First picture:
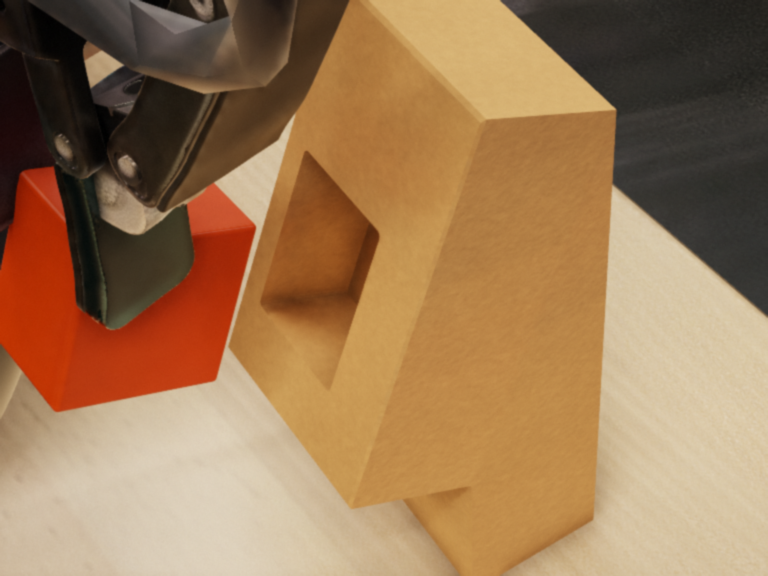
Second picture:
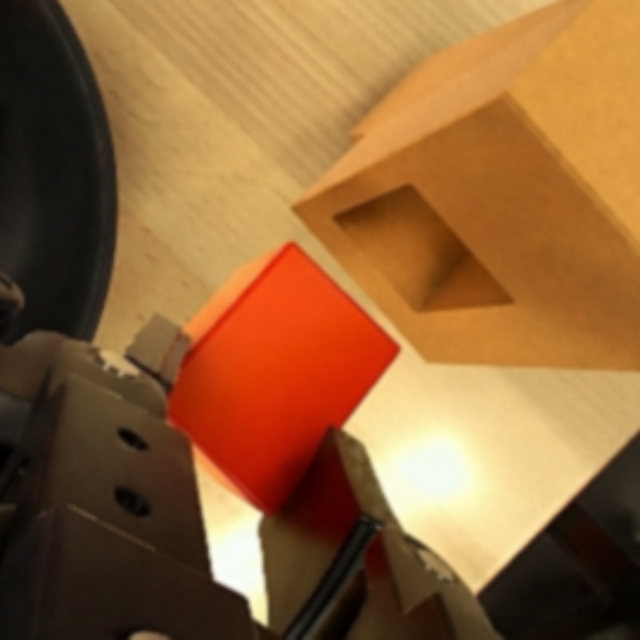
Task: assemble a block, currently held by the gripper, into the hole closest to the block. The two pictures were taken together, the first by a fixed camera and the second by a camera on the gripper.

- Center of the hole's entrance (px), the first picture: x=317, y=271
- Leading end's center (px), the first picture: x=201, y=266
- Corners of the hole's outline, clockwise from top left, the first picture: x=305, y=148, x=381, y=234, x=329, y=393, x=259, y=304
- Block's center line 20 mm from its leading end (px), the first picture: x=111, y=280
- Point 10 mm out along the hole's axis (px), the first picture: x=274, y=276
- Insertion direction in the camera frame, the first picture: [0.82, -0.10, 0.56]
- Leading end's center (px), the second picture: x=314, y=302
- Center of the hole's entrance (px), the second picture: x=413, y=255
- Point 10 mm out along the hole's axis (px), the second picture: x=381, y=288
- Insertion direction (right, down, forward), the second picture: [0.70, -0.62, 0.34]
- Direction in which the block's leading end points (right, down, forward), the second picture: [0.66, -0.67, 0.35]
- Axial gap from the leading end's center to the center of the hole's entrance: 22.0 mm
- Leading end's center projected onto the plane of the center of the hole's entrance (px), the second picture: x=385, y=229
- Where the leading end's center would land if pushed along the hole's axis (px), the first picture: x=297, y=255
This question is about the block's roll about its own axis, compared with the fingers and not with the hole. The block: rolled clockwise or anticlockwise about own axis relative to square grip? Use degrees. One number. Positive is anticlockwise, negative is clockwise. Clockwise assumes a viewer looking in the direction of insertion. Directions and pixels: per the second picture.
-3
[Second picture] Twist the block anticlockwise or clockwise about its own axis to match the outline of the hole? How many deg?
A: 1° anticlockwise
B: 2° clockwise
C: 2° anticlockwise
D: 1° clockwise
B
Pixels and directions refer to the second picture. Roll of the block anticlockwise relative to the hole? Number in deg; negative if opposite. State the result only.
2
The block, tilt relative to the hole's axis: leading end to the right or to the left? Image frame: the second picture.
Left
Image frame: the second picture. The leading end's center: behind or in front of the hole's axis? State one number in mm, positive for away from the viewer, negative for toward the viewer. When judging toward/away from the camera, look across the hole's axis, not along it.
-0.2
